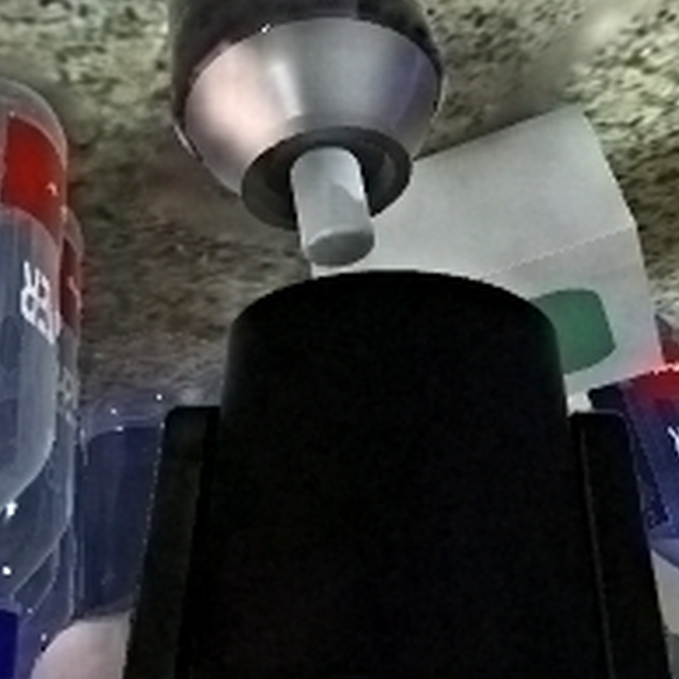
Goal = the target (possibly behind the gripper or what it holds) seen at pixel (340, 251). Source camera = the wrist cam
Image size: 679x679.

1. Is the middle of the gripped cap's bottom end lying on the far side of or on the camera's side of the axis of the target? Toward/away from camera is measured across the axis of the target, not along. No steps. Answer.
Far side
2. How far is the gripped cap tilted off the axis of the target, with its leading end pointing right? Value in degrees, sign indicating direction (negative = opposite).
11
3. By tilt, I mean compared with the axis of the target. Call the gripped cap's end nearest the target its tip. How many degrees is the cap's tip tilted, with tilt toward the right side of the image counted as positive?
11°
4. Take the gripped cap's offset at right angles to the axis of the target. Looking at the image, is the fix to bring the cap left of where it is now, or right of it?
The fix is to bring it left.
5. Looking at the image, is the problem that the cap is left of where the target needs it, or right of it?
It's right of it.
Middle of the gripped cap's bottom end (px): [390, 350]
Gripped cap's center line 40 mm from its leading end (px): [395, 644]
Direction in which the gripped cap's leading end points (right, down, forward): [0.03, -0.78, 0.62]
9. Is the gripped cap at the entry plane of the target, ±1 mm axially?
No
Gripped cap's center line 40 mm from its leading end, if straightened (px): [453, 638]
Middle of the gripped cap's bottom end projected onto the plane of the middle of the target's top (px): [372, 265]
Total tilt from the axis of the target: 11°
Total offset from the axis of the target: 8.0 mm
